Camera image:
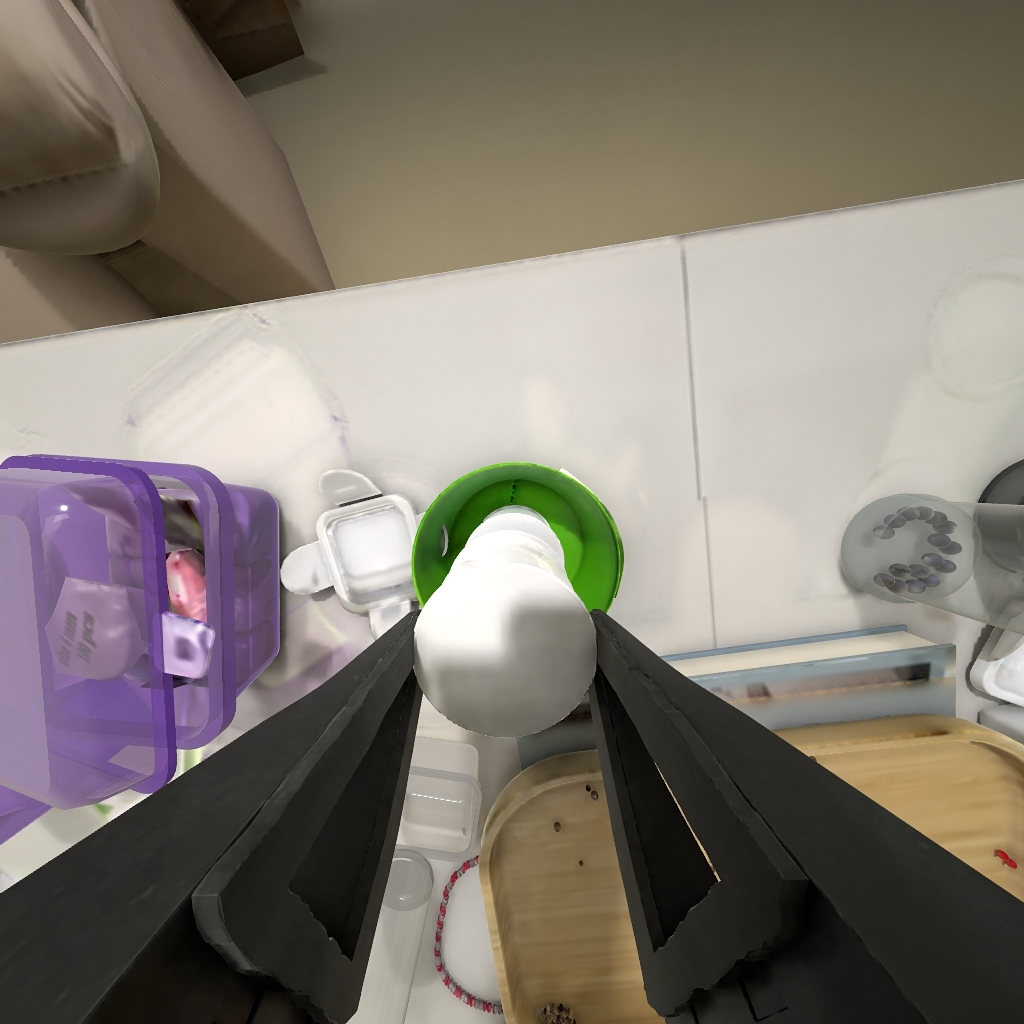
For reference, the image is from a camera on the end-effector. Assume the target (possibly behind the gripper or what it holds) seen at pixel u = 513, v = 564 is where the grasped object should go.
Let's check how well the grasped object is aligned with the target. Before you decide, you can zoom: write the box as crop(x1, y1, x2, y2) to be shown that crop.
crop(400, 410, 660, 670)
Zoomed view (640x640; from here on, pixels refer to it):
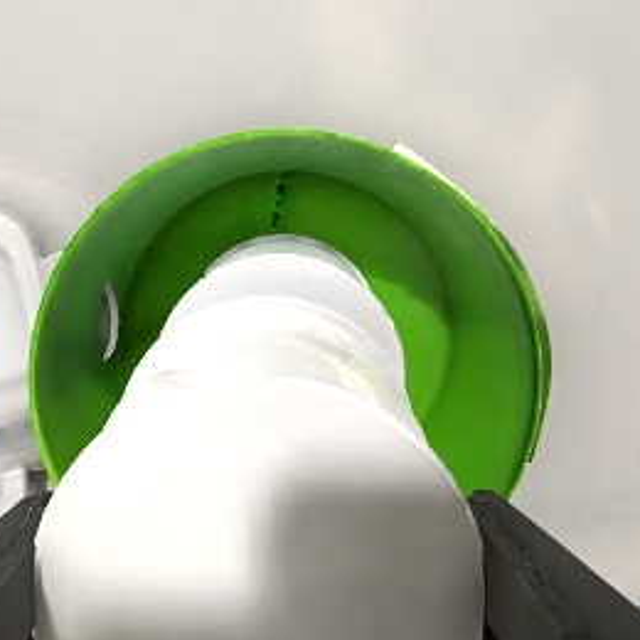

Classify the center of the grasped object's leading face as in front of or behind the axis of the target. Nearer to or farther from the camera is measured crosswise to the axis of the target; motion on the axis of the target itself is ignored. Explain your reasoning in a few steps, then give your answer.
Leading end at (265, 439), target at (279, 379)
Gap along the axis ≈ 21.7 mm
Pushed straight on, it lands at (269, 400)
Its miss has a component of 21.1 px away from the viewer
Scale that way ≈ 5.06 px/mm
Offset = 21.1 / 5.06 = 4.2 mm
Answer: Behind

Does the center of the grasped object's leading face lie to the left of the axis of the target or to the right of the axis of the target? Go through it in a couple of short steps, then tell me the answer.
Leading end at (265, 439), target at (279, 379)
Gap along the axis ≈ 21.7 mm
Pushed straight on, it lands at (269, 400)
Its miss has a component of 8.1 px to the left
Scale that way ≈ 5.19 px/mm
Offset = 8.1 / 5.19 = 1.6 mm
Answer: Left

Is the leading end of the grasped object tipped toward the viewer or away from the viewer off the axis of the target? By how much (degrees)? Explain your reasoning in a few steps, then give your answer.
If it were straight, the grasped object would be seen about 20° from end-on
It's seen about 21° from end-on
Its rear end leans 21 - 20 = 1° away from the viewer, so its leading end points toward the viewer
Answer: Toward, 1°
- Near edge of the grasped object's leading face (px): (276, 294)
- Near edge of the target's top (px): (288, 252)
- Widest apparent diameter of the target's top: 254 px
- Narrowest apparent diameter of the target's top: 247 px
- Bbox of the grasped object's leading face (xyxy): [118, 294, 413, 577]
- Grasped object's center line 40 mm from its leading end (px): (259, 573)
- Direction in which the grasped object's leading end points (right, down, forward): [0.00, -0.13, 0.99]
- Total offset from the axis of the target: 4.5 mm
